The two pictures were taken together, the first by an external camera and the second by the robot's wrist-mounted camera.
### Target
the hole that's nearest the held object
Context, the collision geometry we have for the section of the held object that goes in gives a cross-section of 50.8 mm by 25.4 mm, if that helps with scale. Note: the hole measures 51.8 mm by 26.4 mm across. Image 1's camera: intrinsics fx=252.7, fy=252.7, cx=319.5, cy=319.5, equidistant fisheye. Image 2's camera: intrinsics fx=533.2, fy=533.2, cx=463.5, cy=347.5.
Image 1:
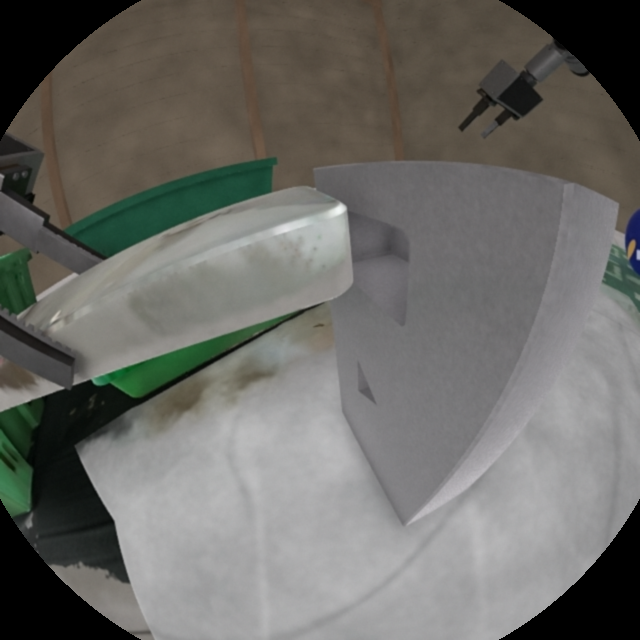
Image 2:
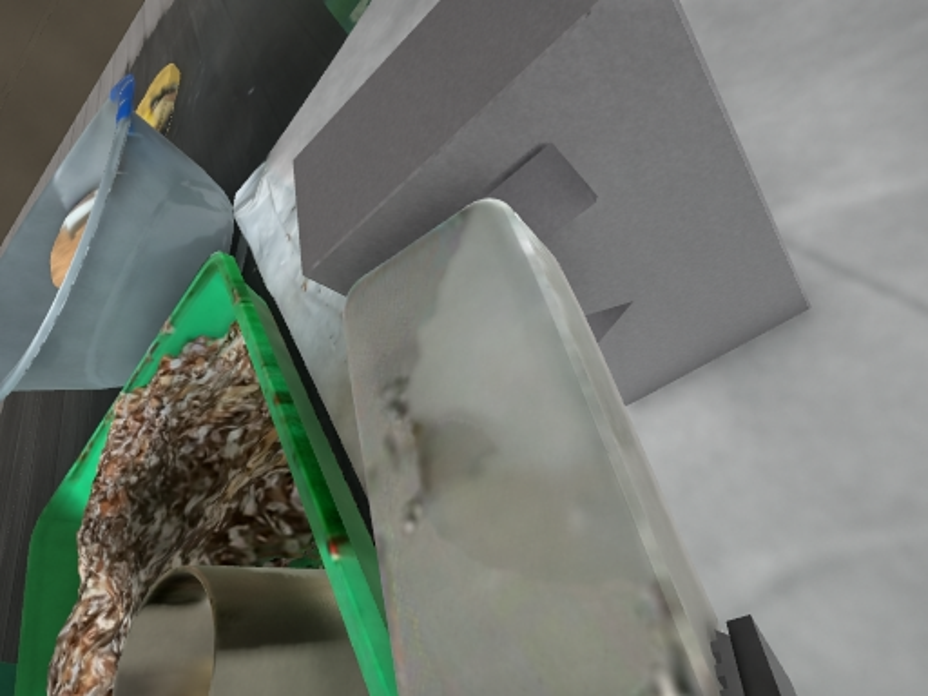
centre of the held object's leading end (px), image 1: (330, 226)
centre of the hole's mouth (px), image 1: (359, 253)
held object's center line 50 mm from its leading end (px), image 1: (189, 268)
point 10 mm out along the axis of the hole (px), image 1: (330, 260)
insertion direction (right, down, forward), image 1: [0.94, -0.28, 0.20]
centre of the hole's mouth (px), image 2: (490, 236)
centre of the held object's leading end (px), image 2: (441, 263)
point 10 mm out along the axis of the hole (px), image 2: (501, 264)
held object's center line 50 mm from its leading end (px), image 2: (493, 449)
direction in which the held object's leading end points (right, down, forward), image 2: [-0.23, -0.83, 0.51]
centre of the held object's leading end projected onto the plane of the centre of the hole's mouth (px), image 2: (437, 250)
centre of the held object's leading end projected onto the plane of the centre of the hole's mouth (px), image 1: (342, 224)
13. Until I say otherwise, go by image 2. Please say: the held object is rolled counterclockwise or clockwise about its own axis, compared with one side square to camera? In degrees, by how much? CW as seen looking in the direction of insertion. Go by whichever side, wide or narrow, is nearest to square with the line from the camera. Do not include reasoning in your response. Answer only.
counterclockwise, 25.4°
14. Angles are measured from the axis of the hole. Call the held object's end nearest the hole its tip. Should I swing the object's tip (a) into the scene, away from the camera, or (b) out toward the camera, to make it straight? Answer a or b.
a
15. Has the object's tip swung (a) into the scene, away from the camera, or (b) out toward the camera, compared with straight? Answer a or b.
b
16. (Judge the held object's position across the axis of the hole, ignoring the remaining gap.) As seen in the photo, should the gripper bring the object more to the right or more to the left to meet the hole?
It should bring it more to the right.
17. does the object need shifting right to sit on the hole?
yes
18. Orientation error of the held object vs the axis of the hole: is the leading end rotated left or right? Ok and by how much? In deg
right, 0.7°
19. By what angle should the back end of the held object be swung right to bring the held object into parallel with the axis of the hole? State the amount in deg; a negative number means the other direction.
0.7
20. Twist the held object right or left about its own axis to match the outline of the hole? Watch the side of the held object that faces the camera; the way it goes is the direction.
left
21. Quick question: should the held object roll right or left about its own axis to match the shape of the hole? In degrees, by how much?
left, 5.6°
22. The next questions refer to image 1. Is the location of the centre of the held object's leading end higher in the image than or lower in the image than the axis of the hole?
higher
